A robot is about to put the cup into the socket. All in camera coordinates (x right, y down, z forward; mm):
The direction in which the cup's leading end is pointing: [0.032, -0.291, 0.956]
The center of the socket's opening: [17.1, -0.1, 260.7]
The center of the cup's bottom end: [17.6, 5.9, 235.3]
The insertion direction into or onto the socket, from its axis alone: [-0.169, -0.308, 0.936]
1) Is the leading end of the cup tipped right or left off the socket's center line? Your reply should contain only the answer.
right

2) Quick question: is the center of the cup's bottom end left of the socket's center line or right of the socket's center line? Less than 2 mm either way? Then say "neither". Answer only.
left

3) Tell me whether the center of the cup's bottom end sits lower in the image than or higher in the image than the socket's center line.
higher

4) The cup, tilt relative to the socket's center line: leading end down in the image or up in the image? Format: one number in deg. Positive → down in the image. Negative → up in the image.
1.3
